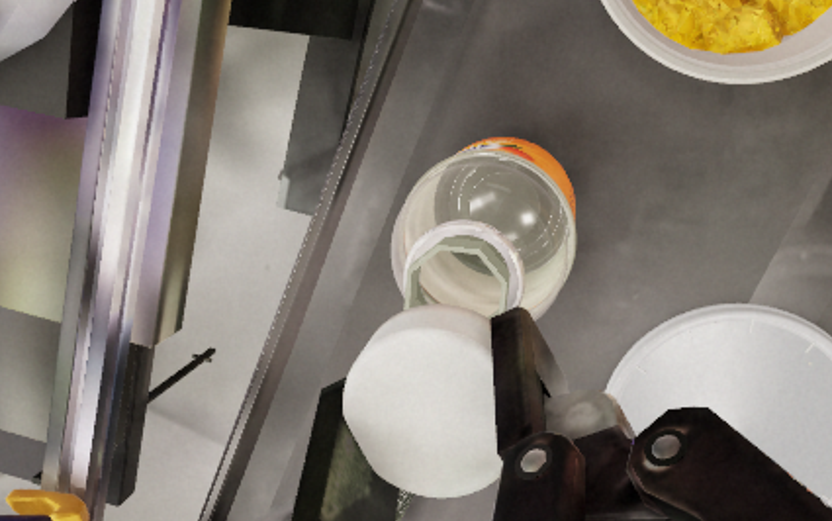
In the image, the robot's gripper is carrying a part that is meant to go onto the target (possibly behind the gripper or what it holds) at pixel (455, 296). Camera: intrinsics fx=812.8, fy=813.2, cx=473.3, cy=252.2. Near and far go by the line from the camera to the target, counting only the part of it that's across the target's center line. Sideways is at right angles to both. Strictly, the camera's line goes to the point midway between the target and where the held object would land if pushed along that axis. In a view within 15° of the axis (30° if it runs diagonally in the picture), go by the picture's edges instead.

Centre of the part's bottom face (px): (444, 385)
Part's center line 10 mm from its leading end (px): (434, 407)
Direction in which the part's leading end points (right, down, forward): [0.16, -0.26, 0.95]
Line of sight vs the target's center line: 18.0 degrees
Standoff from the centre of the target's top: 58.3 mm
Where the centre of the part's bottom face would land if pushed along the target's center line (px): (479, 303)

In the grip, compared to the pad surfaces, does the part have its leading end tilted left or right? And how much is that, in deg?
1.5 degrees right

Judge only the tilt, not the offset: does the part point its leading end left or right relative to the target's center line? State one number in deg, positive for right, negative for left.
1.0
